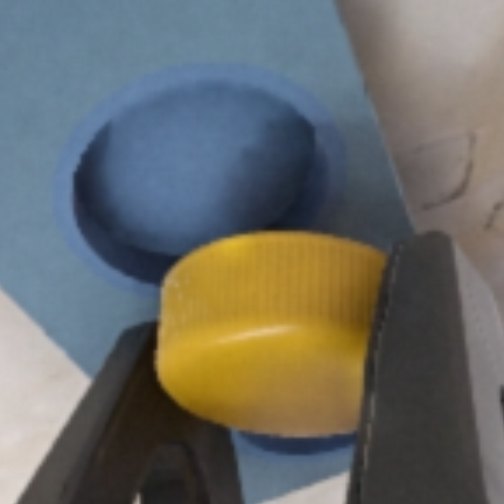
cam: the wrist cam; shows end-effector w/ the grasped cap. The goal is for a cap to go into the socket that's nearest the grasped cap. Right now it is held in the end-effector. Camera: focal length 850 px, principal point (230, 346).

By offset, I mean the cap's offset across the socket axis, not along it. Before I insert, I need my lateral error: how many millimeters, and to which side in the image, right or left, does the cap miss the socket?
6.8 mm, right

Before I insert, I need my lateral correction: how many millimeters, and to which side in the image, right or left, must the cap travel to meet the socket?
6.8 mm, left

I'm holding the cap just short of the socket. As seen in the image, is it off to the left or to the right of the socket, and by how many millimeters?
To the right, 6.8 mm

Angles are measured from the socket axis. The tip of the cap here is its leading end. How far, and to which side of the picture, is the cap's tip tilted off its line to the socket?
17° to the right

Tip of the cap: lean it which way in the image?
Left

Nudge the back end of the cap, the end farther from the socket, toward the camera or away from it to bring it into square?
Toward the camera

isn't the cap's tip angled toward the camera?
yes

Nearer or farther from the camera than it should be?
farther
